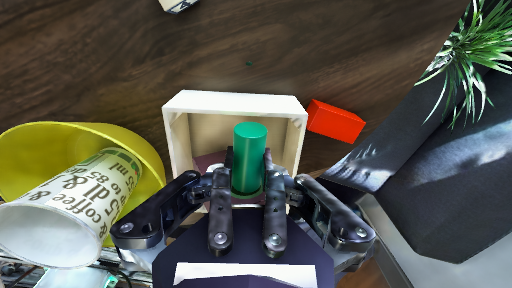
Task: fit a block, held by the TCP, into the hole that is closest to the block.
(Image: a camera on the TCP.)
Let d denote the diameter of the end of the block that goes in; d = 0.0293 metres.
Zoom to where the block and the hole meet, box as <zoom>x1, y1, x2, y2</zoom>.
<zoom>190, 90, 310, 210</zoom>
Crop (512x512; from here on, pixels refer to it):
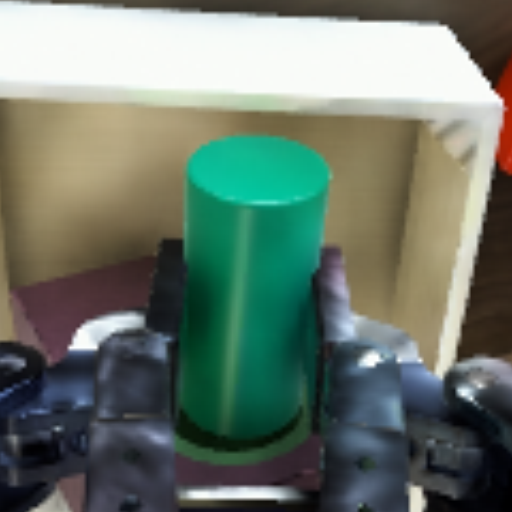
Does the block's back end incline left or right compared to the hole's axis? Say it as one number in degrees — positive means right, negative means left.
0
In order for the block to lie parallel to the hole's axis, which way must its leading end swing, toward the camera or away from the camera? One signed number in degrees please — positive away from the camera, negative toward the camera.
-4
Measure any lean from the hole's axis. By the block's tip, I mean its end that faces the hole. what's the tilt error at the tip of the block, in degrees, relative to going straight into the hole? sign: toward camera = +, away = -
-4°
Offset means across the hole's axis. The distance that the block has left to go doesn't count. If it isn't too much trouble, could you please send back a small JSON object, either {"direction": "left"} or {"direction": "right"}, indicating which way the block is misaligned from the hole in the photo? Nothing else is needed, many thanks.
{"direction": "right"}
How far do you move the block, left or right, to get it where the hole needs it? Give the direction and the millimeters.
1.9 mm left
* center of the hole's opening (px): (232, 400)
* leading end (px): (240, 395)
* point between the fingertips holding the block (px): (249, 279)
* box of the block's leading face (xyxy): [179, 354, 301, 441]
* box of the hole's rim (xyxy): [160, 356, 304, 451]
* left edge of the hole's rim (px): (160, 398)
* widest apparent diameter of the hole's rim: 144 px
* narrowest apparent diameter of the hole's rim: 95 px
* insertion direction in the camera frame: [-0.06, 0.87, 0.48]
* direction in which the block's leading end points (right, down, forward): [-0.06, 0.84, 0.54]
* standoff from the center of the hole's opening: 1.6 mm
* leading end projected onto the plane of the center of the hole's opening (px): (240, 400)
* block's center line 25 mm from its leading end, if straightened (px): (245, 306)
